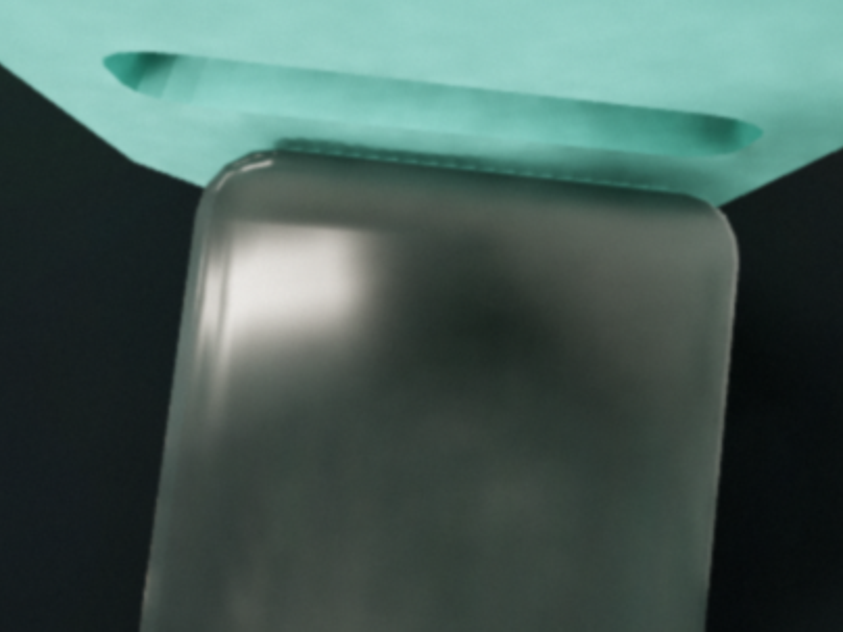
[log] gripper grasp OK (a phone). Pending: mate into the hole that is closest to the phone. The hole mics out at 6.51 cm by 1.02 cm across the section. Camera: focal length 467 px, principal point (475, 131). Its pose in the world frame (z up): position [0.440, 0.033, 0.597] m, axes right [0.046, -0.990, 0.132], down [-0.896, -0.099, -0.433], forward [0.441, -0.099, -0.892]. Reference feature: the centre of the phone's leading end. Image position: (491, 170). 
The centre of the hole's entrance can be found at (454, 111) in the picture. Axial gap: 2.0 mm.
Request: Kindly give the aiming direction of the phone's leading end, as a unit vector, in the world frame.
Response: [0.91, -0.02, 0.41]
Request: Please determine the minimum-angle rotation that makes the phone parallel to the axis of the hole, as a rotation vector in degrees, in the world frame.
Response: [0, 24, 1]
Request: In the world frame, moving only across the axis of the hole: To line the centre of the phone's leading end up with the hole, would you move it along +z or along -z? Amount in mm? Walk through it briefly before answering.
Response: Move right ≈ -4.4 mm, along [0.00, -0.99, 0.11]
Move to the far side ≈ -10.6 mm, along [0.00, -0.11, -0.99]
z: -4.4 × 0.11 + -10.6 × -0.99 = 10.0 mm
=> 10.0 mm +z
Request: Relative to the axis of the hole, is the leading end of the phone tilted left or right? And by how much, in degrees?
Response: 4 degrees right
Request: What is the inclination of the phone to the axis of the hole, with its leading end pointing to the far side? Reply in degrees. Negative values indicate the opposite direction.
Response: -24
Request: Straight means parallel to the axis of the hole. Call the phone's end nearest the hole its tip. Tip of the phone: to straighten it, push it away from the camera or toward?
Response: Away
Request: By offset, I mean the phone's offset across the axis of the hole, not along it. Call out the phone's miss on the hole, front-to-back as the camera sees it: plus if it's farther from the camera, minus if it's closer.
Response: +10.6 mm
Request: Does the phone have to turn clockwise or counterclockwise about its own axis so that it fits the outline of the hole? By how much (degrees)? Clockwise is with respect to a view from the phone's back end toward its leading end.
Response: 1 degree counterclockwise
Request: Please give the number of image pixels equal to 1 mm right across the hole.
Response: 9.8
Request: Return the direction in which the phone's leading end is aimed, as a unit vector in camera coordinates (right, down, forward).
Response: [0.11, -0.99, 0.04]
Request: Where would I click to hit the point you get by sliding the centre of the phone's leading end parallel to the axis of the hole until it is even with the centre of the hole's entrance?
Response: (492, 154)
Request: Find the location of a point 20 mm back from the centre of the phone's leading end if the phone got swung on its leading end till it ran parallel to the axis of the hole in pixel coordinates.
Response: (485, 353)
